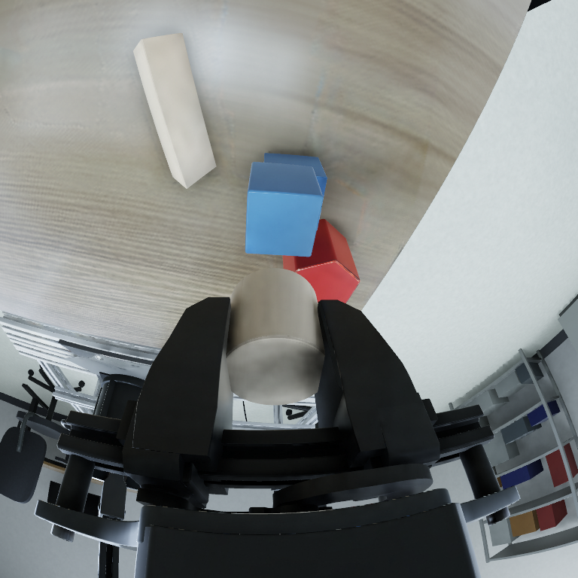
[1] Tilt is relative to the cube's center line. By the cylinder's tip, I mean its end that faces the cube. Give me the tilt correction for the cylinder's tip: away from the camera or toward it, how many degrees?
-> Toward the camera, 10.5°
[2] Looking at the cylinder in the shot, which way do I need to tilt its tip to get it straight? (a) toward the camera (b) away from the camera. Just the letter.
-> a
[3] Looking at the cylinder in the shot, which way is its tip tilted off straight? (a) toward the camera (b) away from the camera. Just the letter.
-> b
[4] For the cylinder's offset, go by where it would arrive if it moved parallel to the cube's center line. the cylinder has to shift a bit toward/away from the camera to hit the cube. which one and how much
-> toward, 13.1 mm
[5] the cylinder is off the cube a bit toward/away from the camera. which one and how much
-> away, 13.1 mm
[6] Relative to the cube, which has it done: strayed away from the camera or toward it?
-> away
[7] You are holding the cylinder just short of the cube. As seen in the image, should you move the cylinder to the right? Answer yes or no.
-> Yes
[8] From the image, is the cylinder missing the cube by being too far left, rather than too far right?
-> Yes
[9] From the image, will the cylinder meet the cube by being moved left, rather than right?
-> No
